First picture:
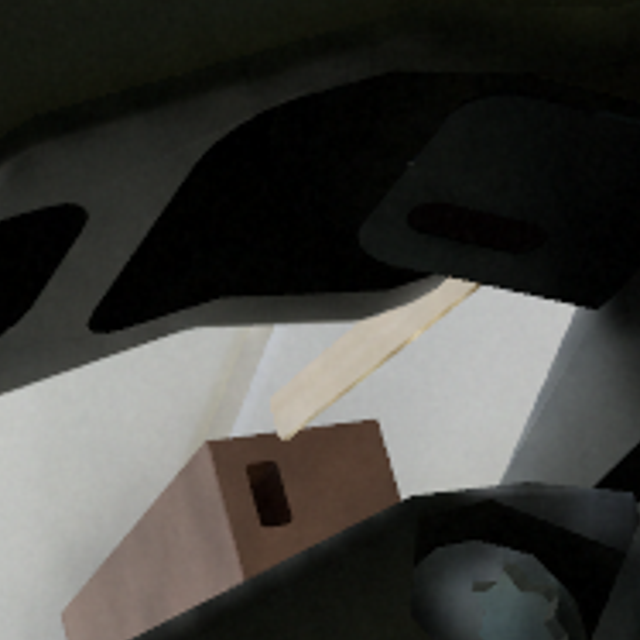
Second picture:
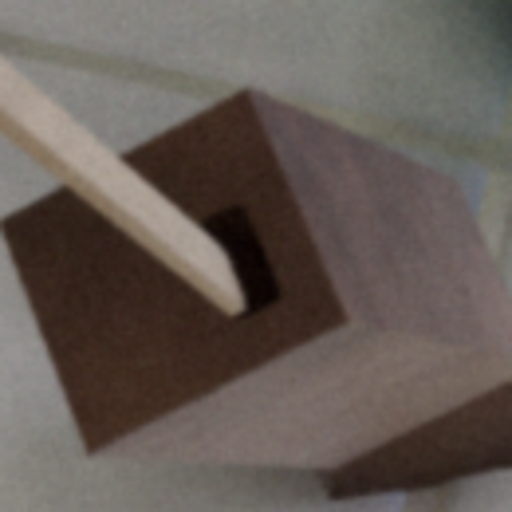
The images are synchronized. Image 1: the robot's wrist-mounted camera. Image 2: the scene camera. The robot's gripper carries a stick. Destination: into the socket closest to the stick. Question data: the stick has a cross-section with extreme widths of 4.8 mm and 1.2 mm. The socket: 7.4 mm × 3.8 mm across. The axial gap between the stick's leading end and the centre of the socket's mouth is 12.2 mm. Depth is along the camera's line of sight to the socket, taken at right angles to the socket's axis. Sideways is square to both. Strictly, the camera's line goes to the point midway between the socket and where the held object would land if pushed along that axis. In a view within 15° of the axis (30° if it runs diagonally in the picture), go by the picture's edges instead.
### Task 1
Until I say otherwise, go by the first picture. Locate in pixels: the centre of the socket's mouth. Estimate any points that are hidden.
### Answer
(269, 494)
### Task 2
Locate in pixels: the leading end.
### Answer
(279, 418)
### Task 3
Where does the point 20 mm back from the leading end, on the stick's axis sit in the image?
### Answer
(338, 369)
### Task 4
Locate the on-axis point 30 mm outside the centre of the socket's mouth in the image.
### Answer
(374, 379)
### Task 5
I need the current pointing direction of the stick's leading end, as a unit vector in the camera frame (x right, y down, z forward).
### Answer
[-0.37, 0.31, 0.88]
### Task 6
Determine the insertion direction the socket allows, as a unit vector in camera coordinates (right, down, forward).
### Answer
[-0.42, 0.46, 0.78]
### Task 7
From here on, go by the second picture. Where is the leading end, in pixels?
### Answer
(227, 282)
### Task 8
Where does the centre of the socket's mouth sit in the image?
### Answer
(238, 261)
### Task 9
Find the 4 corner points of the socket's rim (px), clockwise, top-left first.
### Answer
(194, 225), (241, 200), (284, 298), (235, 323)
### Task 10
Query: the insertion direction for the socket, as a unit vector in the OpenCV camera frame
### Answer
[0.34, 0.26, 0.90]
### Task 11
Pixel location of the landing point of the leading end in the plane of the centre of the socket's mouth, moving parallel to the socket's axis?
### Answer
(291, 297)
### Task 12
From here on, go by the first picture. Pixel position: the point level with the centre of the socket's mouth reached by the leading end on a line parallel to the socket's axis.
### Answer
(239, 463)
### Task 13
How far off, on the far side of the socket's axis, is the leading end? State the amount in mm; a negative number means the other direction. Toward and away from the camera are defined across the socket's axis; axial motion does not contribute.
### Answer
0.3
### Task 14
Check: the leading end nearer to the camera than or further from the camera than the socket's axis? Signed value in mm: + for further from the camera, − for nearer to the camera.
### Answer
0.3
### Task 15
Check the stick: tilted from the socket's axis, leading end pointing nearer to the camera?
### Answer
no
